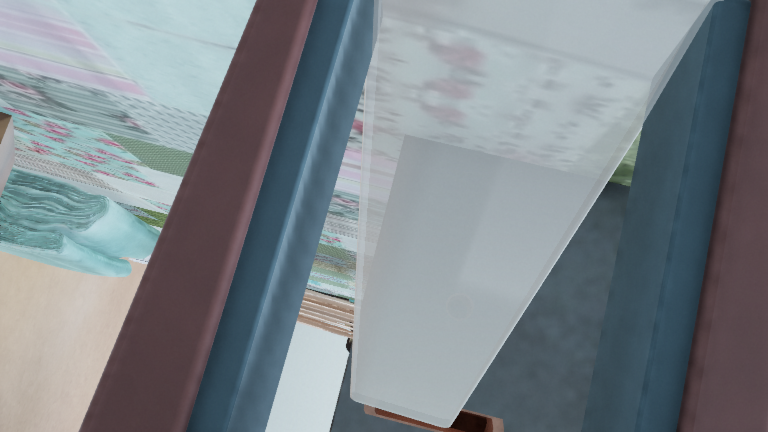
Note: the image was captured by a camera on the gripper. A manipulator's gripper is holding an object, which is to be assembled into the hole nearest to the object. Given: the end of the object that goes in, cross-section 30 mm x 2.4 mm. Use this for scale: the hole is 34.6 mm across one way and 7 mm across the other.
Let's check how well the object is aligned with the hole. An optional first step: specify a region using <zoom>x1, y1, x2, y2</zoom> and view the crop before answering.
<zoom>190, 82, 540, 432</zoom>
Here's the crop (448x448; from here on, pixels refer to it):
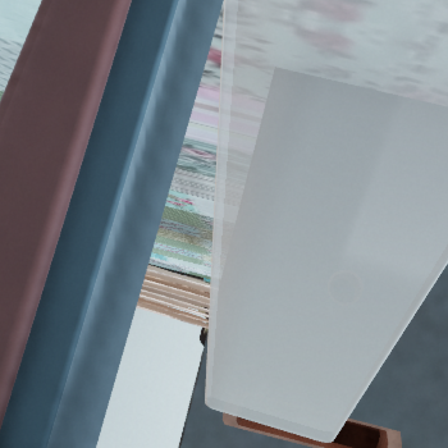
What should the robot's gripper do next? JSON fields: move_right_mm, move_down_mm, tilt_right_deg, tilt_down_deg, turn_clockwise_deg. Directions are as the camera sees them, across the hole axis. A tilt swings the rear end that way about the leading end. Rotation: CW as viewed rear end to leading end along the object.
{"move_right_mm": 9.7, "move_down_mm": 1.6, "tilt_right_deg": -5, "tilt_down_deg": 17, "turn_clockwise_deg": -2}
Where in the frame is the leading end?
(268, 421)
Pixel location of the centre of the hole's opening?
(312, 428)
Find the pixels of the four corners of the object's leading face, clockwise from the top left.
(209, 398), (332, 434), (329, 445), (206, 408)
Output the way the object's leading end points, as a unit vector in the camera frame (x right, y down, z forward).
[-0.05, 0.44, 0.89]
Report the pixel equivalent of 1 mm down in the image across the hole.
4.5
